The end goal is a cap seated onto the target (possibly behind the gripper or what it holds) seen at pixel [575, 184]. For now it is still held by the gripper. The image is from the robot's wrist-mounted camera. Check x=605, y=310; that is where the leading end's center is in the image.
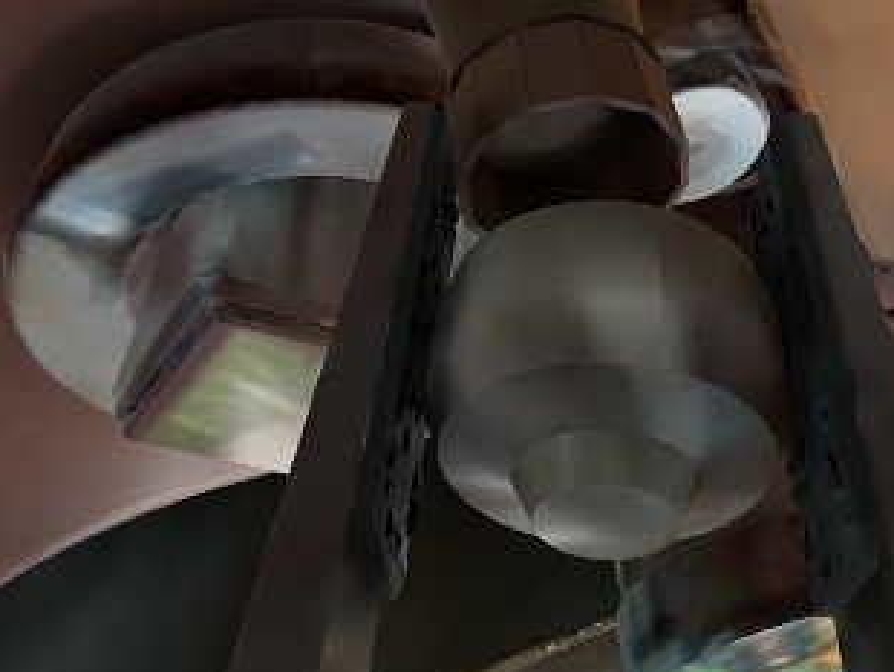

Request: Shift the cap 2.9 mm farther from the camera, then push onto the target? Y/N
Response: No. Swing the cap's tail end 10° right and 5° farther from the camera, pivoting on its leading end. Then make that move, and push it straight on.
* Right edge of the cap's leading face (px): x=767, y=299
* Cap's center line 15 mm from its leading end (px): x=605, y=421
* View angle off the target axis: 49°
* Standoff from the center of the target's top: 24.1 mm
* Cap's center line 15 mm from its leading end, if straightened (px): x=630, y=424
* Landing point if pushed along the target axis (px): x=573, y=171
